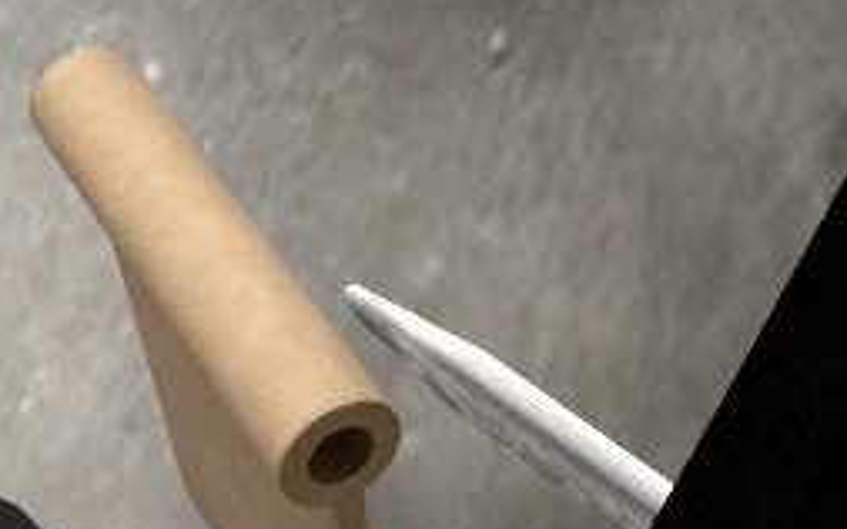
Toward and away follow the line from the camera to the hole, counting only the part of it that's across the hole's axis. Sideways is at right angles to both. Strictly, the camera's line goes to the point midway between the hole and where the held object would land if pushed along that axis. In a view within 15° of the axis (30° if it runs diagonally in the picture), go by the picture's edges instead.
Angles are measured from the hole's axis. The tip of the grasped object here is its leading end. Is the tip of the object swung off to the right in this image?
No.
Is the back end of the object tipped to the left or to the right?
right
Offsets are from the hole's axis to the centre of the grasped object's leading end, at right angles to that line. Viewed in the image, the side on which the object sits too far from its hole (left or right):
Right
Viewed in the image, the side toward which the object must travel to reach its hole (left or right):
Left
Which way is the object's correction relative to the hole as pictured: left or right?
Left
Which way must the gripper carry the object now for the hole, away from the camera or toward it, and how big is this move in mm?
Away from the camera, 17.5 mm.
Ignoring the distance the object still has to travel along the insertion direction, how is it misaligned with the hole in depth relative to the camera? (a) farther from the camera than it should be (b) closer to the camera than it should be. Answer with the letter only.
b
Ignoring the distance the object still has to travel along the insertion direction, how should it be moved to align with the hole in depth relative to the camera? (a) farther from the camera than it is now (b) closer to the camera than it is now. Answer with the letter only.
a
